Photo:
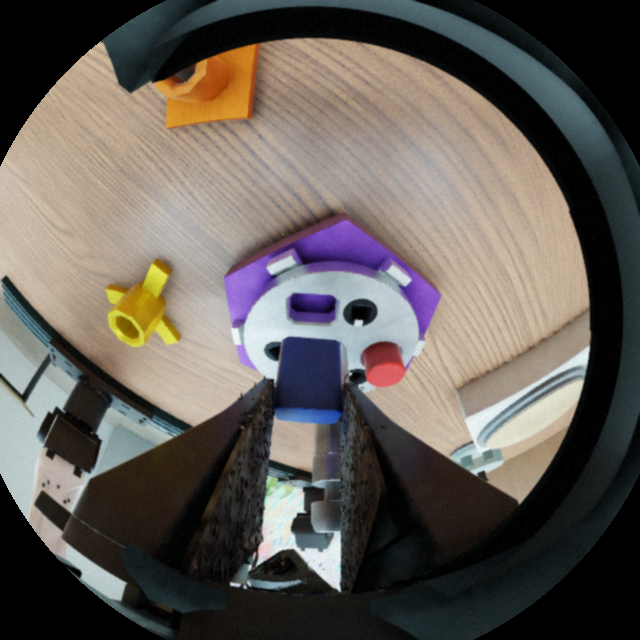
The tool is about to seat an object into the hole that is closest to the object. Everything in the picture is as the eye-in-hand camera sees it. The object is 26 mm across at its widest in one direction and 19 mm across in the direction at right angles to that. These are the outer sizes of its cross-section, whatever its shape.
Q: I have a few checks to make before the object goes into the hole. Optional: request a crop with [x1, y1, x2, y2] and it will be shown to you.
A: [220, 230, 440, 450]
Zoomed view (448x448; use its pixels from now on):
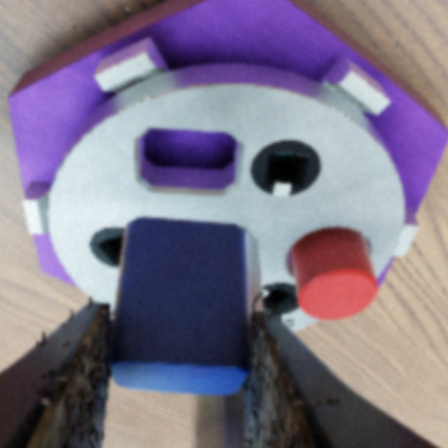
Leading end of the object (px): (185, 241)
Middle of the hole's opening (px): (188, 163)
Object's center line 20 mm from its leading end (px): (180, 324)
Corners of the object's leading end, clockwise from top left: (125, 211), (250, 221), (236, 267), (128, 258)
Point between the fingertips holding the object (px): (180, 332)
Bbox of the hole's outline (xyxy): [136, 129, 242, 194]
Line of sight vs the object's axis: 57 degrees
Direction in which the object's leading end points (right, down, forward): [0.02, -0.77, 0.64]
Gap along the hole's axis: 33.0 mm
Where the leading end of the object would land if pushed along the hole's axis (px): (190, 153)
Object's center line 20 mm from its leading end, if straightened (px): (181, 316)
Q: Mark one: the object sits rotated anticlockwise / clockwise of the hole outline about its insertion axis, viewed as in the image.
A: clockwise
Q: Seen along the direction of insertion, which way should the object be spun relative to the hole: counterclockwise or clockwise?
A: It should be spun counterclockwise.
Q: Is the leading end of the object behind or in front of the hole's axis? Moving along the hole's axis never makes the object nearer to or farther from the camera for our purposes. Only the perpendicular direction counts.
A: In front
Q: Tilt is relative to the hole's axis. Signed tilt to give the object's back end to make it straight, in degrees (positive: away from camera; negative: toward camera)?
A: -10°
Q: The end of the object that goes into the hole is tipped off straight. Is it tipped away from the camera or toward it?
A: toward
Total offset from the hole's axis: 3.6 mm
